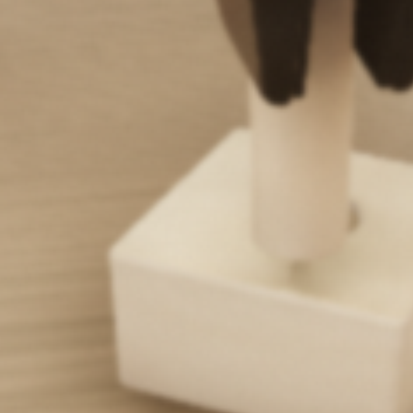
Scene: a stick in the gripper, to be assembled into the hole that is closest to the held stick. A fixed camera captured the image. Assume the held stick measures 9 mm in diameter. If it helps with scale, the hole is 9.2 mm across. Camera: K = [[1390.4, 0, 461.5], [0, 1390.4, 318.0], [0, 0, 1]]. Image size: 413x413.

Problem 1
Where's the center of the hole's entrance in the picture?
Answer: (314, 212)
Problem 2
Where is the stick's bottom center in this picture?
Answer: (299, 238)
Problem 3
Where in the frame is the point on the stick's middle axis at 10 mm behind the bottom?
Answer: (300, 142)
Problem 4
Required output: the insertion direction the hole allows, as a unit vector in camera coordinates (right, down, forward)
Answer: [-0.08, 0.82, 0.57]
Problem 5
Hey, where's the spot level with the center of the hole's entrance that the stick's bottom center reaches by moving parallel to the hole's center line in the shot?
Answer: (299, 267)
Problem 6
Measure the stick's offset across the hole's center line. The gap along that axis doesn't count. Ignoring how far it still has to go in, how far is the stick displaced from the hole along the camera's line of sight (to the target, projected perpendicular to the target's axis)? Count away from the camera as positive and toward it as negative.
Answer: -10 mm
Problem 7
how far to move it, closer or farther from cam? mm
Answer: farther, 10 mm
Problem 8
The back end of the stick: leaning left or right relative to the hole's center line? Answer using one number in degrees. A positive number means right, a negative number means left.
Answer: 0
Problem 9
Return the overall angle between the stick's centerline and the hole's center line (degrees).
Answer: 3
